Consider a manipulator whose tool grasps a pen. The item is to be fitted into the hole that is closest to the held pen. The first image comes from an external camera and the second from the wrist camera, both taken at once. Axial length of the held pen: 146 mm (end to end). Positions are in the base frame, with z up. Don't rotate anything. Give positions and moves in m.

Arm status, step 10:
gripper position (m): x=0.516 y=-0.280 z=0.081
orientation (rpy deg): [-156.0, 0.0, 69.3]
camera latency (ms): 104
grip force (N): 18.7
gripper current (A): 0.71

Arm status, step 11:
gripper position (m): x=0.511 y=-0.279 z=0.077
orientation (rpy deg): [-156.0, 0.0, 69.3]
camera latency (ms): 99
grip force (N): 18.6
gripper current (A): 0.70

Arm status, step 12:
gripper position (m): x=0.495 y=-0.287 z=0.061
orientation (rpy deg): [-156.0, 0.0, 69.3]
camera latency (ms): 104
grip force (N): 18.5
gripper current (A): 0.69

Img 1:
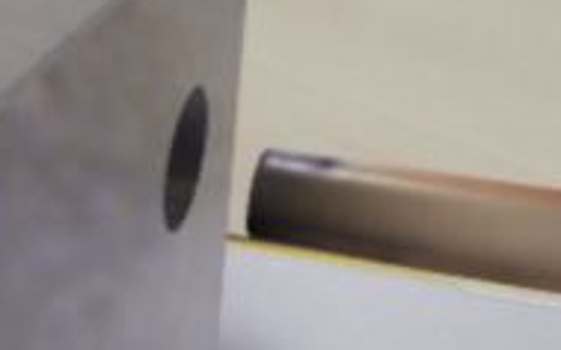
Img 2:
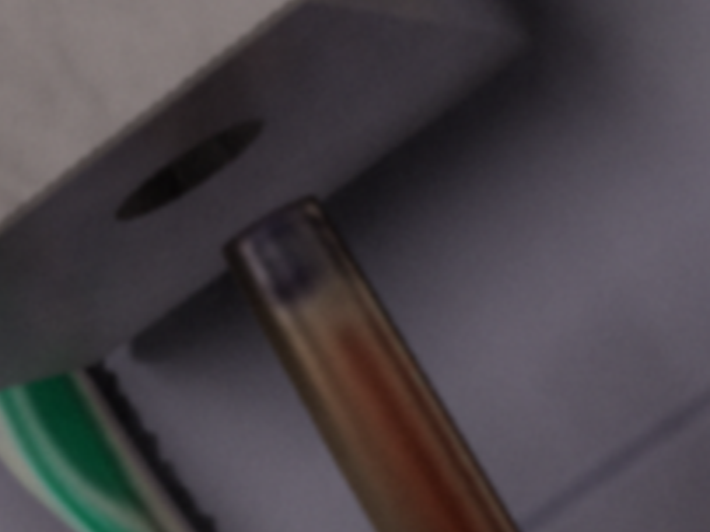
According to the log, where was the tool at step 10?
x=0.516 y=-0.280 z=0.081
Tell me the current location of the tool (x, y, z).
x=0.495 y=-0.287 z=0.061
